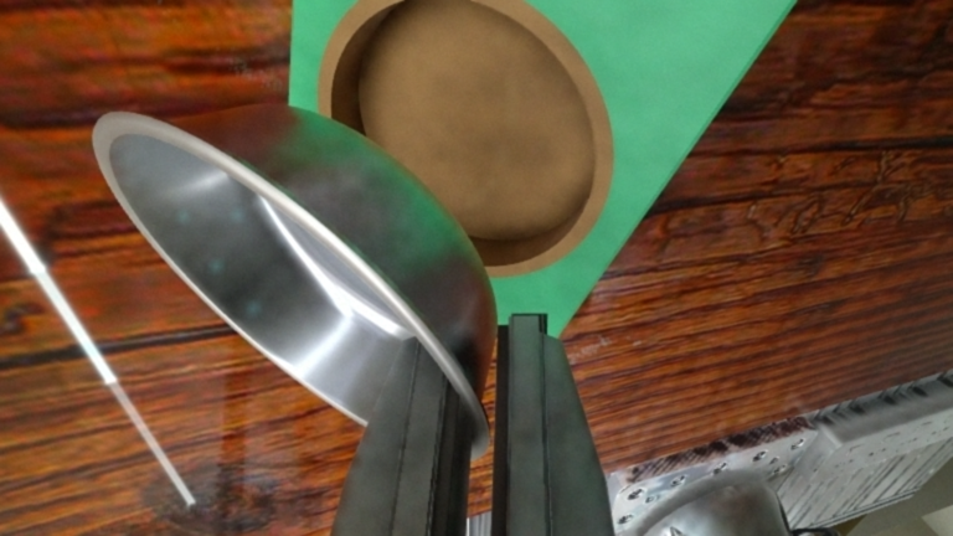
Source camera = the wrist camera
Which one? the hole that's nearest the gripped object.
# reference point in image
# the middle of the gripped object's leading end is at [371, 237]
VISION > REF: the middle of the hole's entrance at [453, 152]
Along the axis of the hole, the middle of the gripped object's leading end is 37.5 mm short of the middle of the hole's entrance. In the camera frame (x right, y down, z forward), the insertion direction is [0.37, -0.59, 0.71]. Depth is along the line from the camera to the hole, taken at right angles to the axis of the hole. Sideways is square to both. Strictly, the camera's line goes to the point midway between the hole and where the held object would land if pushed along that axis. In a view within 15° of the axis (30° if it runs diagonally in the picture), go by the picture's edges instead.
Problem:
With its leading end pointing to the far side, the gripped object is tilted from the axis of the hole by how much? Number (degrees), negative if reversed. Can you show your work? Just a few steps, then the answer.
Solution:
Leading end at [371, 237]
20 mm back along its center line: [295, 315]
If it were straight, that would be at [306, 306]
The difference has a component of 17.2 px to the far side
At about 3.24 px/mm, that's 17.2 / 3.24 = 5.3 mm
Its back end leans asin(5.3 / 20) = 15° that way, so its leading end points to the near side
Final answer: -15
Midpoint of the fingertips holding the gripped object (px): [485, 355]
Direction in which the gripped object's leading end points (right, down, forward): [0.52, -0.68, 0.51]
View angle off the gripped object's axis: 64°
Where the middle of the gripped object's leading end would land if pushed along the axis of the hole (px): [452, 150]
